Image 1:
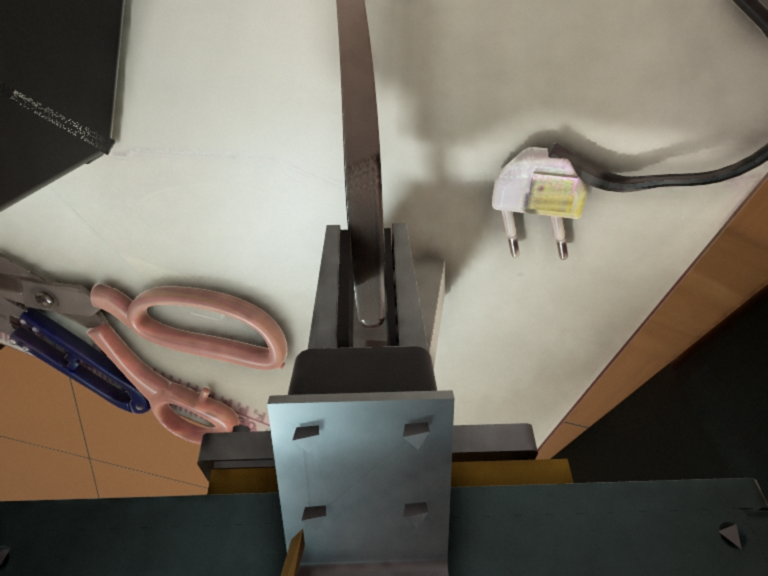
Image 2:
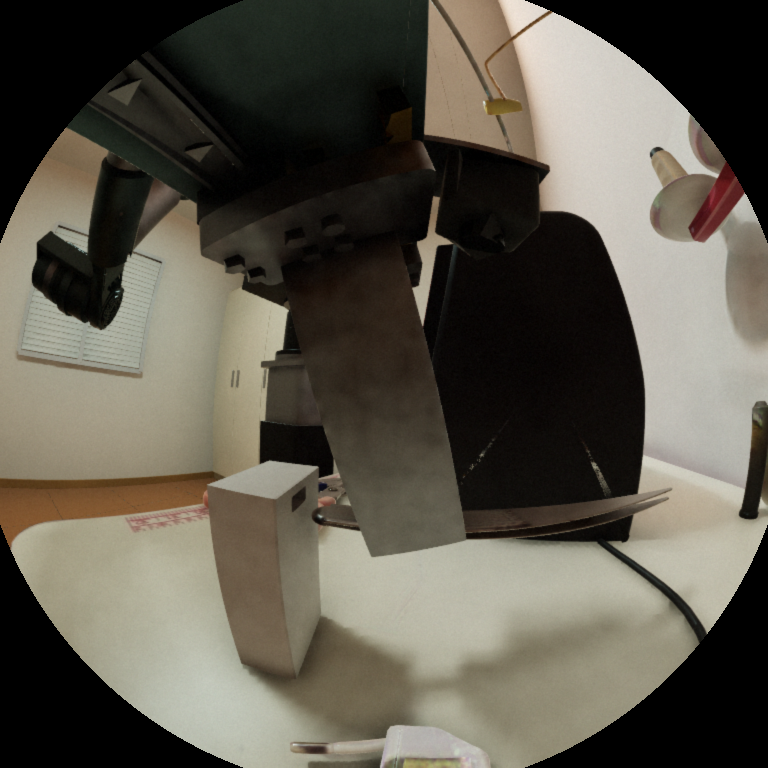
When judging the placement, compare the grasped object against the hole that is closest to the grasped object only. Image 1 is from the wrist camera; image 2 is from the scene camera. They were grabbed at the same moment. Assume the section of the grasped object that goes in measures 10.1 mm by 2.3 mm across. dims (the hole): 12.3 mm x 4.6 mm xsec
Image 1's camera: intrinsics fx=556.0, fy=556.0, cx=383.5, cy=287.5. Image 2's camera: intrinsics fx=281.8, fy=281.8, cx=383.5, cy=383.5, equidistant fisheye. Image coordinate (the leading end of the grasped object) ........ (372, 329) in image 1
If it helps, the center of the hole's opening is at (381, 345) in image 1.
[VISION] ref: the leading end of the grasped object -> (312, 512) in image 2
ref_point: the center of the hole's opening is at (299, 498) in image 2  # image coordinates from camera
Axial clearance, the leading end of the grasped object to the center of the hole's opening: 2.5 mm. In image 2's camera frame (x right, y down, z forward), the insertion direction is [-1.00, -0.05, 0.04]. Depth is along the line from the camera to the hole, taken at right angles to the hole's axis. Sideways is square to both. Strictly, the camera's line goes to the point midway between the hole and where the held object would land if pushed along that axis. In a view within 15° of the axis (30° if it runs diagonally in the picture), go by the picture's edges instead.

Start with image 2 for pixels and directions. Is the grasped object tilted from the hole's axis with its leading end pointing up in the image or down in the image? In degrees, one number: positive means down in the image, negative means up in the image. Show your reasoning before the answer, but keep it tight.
Leading end at (312, 512)
50 mm back along its center line: (483, 523)
If it were straight, that would be at (484, 519)
The difference has a component of 3.6 px down in the image
At about 3.3 px/mm, that's 3.6 / 3.3 = 1.1 mm
Its back end leans asin(1.1 / 50) = 1° that way, so its leading end points up in the image
So: -1
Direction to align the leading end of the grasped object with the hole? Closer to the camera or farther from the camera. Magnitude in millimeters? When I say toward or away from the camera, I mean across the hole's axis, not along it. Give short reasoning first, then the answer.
Image 2: leading end at (312, 512), hole at (299, 498)
Image 1: leading end at (372, 329), hole at (381, 345)
Let g be the gap along the axis, d the offset away from image 2's camera, and s the offset downward in image 2
s ≈ 3.4 mm
In image 2 it looks 4.1 mm out along the axis: 0.95 g + 0.3 d - 0.01 s = 4.1
In image 1 it looks -2.9 mm across the axis (right is positive): -0.83 d + 0.56 s = -2.9
Solving: g = 2.5 mm, d = 5.8 mm
So: 5.8 mm closer
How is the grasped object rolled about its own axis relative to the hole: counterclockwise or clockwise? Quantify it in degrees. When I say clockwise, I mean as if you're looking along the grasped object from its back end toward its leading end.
12° counterclockwise
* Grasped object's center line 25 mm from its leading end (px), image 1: (367, 265)
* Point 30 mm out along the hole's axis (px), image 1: (376, 269)
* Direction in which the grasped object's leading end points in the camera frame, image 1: [0.05, 0.85, 0.52]
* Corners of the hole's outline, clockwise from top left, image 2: (291, 497), (305, 485), (305, 499), (291, 513)
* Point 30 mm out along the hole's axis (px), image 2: (410, 508)
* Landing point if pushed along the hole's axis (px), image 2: (303, 511)
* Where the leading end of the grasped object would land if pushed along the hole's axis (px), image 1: (372, 334)
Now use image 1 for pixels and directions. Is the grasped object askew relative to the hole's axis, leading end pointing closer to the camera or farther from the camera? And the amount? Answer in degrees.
1° closer
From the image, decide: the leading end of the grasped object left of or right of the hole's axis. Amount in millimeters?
2.9 mm left
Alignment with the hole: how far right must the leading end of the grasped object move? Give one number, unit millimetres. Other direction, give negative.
+2.9
